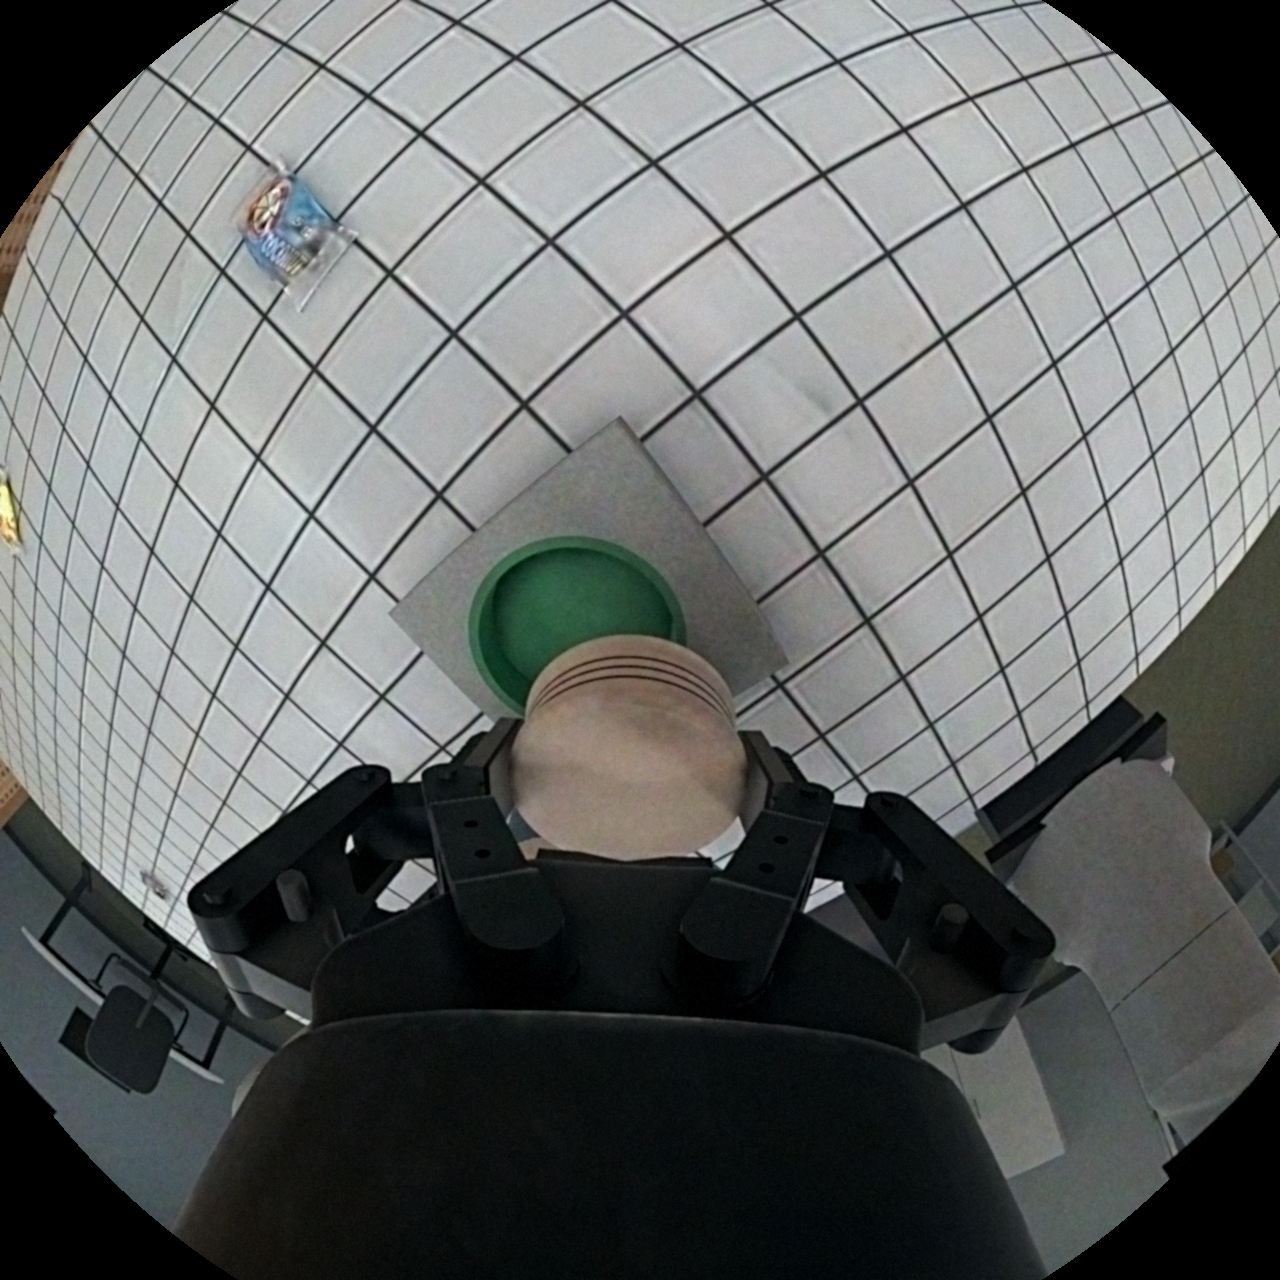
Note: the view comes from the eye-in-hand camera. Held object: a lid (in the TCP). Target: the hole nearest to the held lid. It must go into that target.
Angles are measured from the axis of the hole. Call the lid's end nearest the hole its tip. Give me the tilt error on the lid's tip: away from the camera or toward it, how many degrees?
Toward the camera, 2.0°
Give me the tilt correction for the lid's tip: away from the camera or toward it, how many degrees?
Away from the camera, 2.0°
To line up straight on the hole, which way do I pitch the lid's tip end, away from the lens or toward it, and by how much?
Away from the lens, 2.0°
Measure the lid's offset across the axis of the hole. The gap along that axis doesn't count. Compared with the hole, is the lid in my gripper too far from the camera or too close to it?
It's too far from the camera.
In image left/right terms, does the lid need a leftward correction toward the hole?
Yes
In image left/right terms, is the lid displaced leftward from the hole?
No
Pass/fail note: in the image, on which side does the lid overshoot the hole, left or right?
Right
